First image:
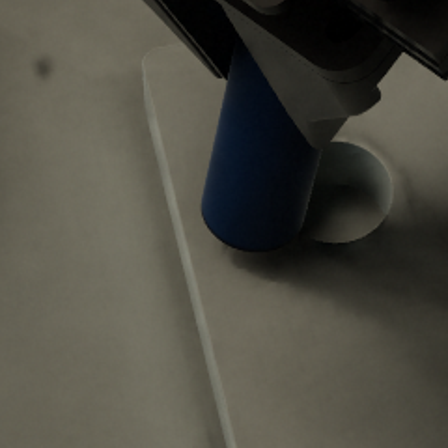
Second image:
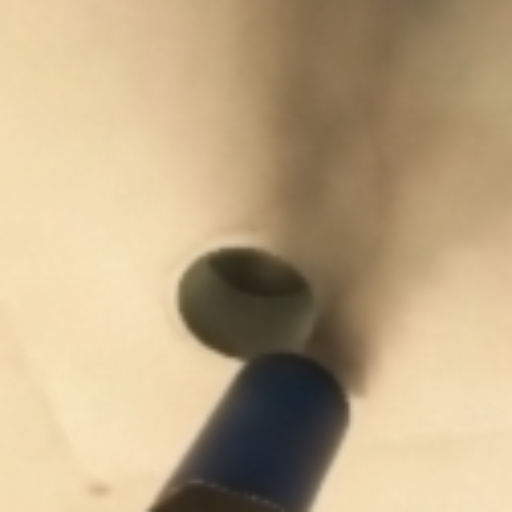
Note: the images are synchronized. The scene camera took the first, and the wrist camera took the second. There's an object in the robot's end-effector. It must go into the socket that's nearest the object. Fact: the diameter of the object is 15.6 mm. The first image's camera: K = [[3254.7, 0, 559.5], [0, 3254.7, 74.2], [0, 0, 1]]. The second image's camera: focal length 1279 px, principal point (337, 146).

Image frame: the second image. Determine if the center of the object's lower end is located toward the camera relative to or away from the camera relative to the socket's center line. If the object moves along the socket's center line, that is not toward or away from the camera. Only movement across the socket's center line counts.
away
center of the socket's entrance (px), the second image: (246, 306)
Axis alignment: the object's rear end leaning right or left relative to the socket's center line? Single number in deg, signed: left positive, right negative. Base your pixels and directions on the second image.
10
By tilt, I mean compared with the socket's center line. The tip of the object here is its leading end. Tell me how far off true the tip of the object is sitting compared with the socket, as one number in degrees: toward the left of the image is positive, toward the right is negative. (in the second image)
-10°
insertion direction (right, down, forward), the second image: [0.12, -0.49, 0.87]
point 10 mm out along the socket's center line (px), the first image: (336, 159)
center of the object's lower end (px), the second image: (291, 404)
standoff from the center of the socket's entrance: 3.4 mm
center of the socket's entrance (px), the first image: (335, 191)
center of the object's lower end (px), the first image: (252, 211)
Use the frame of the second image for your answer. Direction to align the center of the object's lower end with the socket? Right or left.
left
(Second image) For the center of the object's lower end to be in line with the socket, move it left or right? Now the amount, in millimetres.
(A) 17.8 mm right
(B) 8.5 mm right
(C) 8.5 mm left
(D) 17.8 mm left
C
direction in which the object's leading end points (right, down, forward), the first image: [-0.21, 0.61, 0.76]
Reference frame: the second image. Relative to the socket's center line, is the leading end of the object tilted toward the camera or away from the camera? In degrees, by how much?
away, 6°
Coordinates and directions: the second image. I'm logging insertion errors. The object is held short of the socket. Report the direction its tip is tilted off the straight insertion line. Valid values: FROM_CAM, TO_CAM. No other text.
FROM_CAM
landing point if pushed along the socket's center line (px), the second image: (295, 386)
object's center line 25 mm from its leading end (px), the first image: (276, 110)
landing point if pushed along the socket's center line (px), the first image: (252, 222)
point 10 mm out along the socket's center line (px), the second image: (230, 357)
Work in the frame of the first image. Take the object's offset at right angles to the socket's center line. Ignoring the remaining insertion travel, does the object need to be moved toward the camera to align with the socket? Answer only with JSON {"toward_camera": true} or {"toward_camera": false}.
{"toward_camera": false}
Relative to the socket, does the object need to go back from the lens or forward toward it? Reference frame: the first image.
Back from the lens, 5.5 mm.
